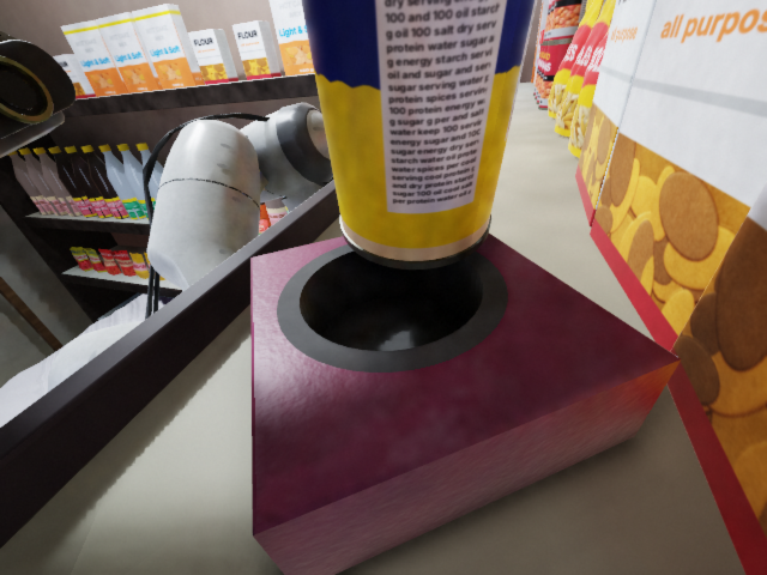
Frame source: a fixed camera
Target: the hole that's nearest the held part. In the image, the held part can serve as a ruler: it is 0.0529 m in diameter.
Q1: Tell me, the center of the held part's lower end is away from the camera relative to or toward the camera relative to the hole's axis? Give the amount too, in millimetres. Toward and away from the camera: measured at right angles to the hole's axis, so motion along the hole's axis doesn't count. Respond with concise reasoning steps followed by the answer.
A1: Lower end at (414, 218), hole at (389, 285)
Gap along the axis ≈ 7.7 mm
Pushed straight in, it lands at (414, 237)
Its miss has a component of 45.2 px away from the camera
Scale that way ≈ 1.48 px/mm
Offset = 45.2 / 1.48 = 30.5 mm
=> Away, 30.5 mm
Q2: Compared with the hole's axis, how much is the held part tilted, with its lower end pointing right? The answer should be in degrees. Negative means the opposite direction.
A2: -2
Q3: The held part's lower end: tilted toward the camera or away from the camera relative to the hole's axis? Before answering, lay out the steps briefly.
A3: If it were straight, the held part would be seen about 67° from end-on
It's seen about 54° from end-on
Its upper end leans 67 - 54 = 13° toward the camera, so its lower end points away from the camera
=> Away
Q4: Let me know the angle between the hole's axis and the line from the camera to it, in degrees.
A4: 56 deg
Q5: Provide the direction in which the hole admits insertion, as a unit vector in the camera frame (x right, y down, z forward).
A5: [0.09, 0.82, 0.57]
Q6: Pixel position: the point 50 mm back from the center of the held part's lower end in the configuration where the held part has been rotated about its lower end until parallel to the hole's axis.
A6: (406, 47)
